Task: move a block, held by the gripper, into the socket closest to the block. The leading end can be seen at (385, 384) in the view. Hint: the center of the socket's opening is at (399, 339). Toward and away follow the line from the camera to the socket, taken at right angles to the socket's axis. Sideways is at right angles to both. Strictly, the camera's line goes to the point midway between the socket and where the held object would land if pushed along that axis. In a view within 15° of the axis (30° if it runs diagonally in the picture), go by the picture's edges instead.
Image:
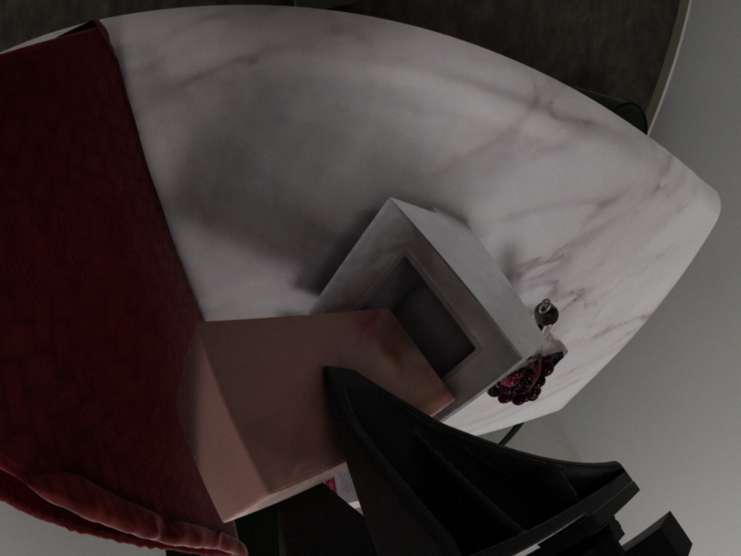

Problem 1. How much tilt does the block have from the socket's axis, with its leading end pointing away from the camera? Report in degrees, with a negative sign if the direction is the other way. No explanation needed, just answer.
+1

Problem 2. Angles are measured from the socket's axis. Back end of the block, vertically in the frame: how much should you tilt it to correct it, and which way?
2°, up

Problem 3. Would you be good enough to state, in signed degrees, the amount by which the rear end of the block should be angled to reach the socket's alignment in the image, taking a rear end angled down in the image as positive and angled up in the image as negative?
-2°

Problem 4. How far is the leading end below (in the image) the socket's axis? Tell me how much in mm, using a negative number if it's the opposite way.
+21

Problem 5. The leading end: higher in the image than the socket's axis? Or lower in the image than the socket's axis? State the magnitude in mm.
lower, 21 mm

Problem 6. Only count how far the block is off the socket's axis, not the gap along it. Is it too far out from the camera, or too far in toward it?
Too far out from the camera, 16 mm.
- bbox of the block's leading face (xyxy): [332, 307, 456, 451]
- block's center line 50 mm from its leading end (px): (311, 410)
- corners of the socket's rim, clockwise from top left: (404, 255), (476, 348), (393, 416), (342, 331)
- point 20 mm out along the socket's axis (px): (372, 344)
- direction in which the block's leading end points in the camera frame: [0.66, 0.01, 0.75]
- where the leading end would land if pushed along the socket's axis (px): (387, 384)
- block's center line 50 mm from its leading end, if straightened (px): (309, 406)
